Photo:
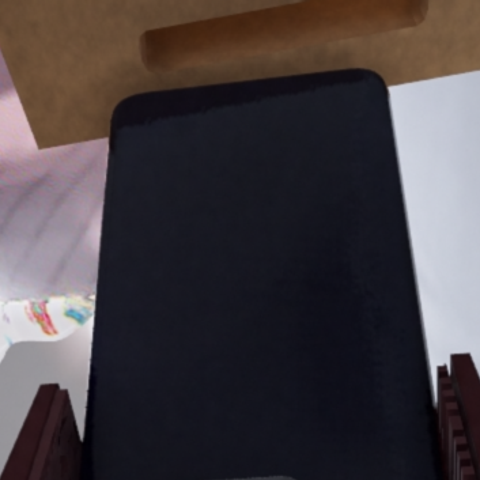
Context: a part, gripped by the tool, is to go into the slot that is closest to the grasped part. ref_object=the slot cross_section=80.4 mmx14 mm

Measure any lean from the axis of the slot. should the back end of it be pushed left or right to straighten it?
right
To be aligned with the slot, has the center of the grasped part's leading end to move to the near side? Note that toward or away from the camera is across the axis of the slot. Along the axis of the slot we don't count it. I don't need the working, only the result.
yes
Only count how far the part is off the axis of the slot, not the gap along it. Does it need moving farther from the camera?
No.
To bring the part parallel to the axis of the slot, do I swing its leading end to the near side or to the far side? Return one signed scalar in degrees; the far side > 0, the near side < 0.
6
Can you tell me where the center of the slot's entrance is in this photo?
(283, 28)
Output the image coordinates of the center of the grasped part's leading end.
(247, 87)
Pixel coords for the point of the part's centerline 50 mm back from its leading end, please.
(251, 229)
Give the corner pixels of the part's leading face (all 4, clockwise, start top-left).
(124, 91), (369, 62), (370, 82), (130, 110)
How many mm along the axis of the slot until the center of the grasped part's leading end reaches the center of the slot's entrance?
15.5 mm
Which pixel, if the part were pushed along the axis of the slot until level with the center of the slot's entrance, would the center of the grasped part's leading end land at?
(241, 54)
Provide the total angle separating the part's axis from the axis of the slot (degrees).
8 degrees
